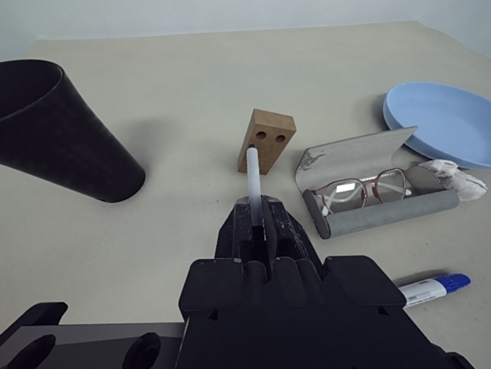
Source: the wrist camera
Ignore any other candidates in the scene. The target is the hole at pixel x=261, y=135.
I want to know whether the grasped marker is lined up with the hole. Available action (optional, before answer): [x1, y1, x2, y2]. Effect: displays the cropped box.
[190, 100, 290, 200]
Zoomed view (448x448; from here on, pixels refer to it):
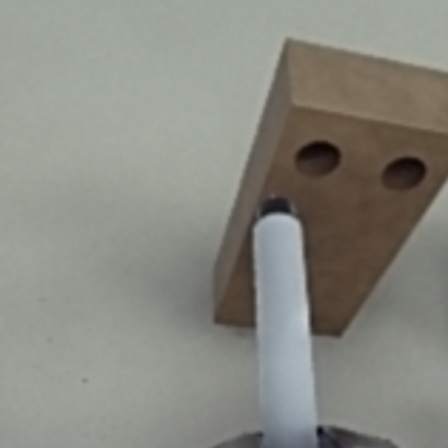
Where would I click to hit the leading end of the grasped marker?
(275,208)
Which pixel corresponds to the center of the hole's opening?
(317,159)
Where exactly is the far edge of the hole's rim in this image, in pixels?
(318,177)
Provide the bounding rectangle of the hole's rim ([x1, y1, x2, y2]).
[294, 141, 341, 177]
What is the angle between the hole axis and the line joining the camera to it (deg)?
44°
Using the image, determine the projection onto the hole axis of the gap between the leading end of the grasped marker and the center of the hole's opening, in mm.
15.2 mm
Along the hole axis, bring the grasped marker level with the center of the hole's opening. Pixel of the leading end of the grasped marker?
(272,154)
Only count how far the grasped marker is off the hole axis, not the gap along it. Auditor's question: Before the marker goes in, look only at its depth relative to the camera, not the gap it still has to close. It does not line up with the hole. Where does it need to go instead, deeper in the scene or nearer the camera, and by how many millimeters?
Deeper in the scene, 3.1 mm
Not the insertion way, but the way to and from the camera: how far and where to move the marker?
3.1 mm farther from the camera
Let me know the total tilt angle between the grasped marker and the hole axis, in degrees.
1°
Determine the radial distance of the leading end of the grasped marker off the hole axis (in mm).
10.1 mm
